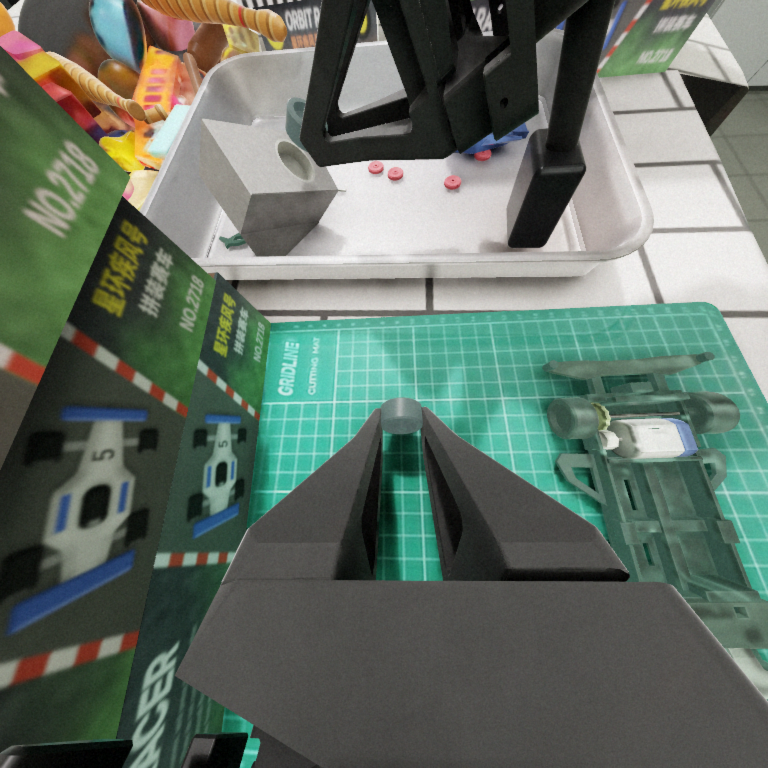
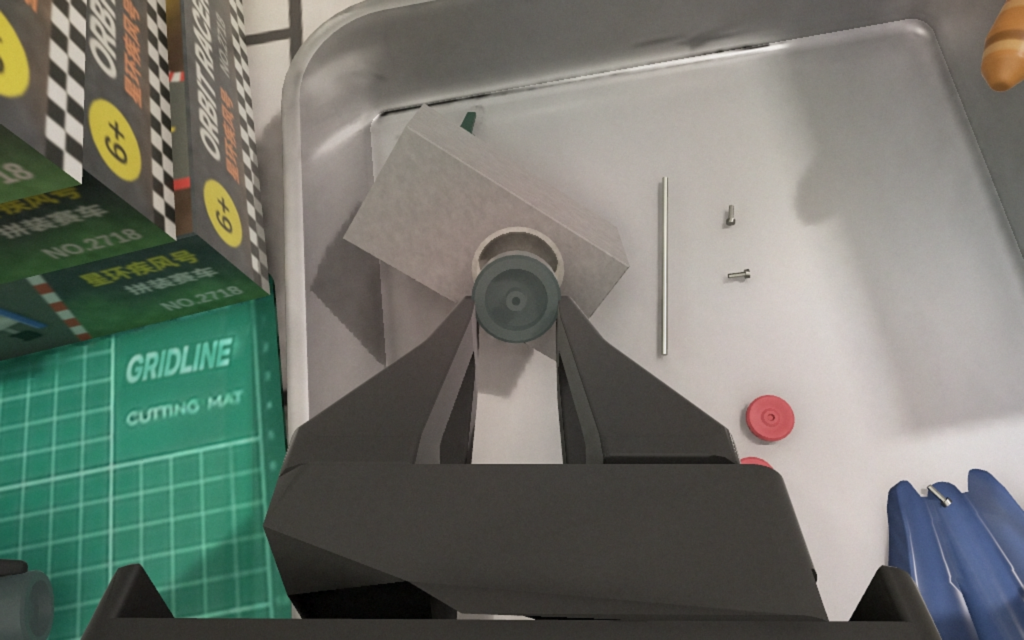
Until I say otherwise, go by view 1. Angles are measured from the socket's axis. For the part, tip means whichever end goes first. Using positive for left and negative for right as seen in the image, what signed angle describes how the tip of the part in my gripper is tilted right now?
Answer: -15°

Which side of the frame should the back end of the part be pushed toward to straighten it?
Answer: Right

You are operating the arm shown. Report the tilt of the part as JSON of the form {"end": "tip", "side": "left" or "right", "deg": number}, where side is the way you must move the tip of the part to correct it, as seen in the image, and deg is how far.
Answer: {"end": "tip", "side": "left", "deg": 15}
